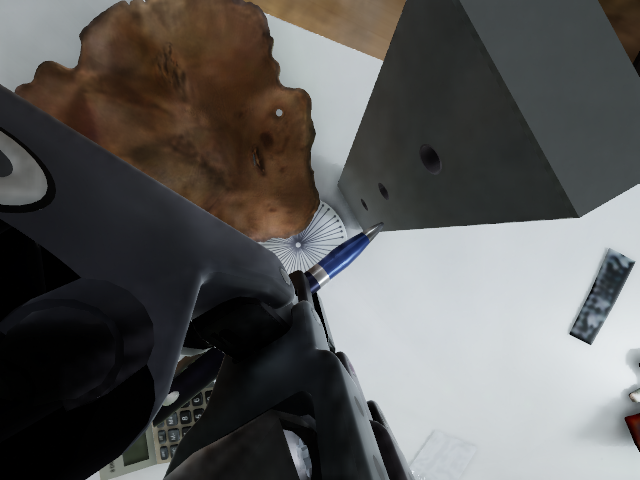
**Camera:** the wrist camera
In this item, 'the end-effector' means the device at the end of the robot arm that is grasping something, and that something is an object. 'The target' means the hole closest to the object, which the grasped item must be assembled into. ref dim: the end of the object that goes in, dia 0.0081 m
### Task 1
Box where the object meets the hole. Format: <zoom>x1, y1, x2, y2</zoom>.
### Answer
<zoom>300, 160, 420, 280</zoom>
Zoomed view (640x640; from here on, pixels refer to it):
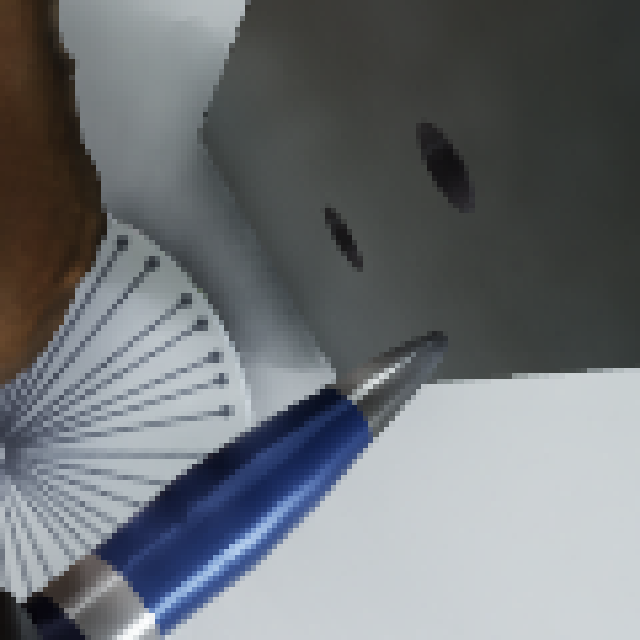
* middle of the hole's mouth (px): (445, 167)
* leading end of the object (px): (440, 340)
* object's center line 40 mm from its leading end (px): (159, 567)
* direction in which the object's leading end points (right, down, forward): [0.75, -0.56, 0.35]
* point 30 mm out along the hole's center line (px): (196, 311)
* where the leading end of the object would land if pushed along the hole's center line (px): (517, 295)
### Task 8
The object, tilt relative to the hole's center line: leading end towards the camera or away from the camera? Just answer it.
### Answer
away
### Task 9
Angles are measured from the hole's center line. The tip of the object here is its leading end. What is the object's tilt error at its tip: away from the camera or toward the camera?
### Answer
The tip is off by 21° away from the camera.
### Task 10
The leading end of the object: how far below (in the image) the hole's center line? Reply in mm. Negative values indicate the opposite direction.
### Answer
15.4
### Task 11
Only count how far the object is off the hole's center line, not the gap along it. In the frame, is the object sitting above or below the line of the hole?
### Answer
Below
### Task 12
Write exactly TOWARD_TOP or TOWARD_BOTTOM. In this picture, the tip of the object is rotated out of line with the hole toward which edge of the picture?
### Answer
TOWARD_TOP
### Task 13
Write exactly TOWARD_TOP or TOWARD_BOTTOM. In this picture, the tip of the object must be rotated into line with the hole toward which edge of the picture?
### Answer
TOWARD_BOTTOM
